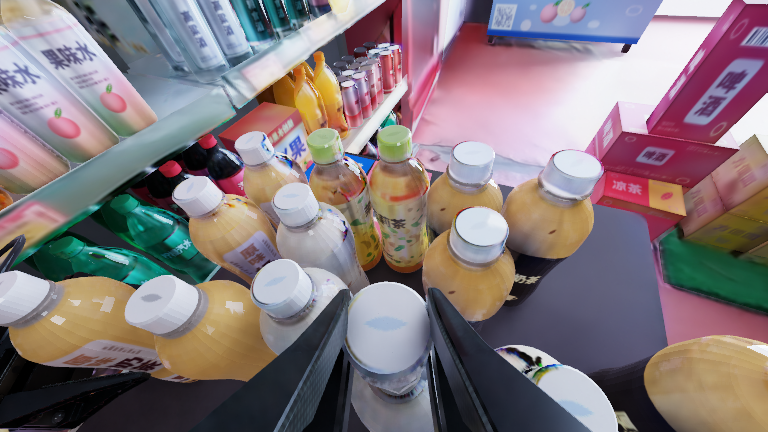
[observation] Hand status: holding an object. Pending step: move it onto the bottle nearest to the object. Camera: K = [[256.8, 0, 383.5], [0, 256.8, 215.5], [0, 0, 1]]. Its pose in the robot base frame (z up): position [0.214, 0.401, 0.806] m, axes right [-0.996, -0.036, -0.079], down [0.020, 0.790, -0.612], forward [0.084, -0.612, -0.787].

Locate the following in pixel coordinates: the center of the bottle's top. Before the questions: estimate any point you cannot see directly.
(394, 358)
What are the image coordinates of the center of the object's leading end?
(389, 339)
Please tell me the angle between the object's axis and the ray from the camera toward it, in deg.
15.3
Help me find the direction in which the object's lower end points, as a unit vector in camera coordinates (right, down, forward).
[0.07, 0.65, 0.76]
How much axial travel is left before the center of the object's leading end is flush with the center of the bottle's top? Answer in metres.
Unclear from nearly end-on: roughly 0.0210 to 0.0350 m. A look from the side would settle it.
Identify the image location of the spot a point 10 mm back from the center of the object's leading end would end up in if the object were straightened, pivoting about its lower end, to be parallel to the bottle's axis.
(387, 333)
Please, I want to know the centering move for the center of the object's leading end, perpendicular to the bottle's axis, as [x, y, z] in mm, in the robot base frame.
[-0.6, 1.4, 0.0]
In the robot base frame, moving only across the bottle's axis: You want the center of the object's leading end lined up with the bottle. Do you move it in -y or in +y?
+y
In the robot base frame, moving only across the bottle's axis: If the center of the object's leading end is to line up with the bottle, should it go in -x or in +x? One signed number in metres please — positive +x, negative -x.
-0.0006
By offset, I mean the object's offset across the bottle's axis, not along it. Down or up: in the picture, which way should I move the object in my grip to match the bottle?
down
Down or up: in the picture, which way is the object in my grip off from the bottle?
up
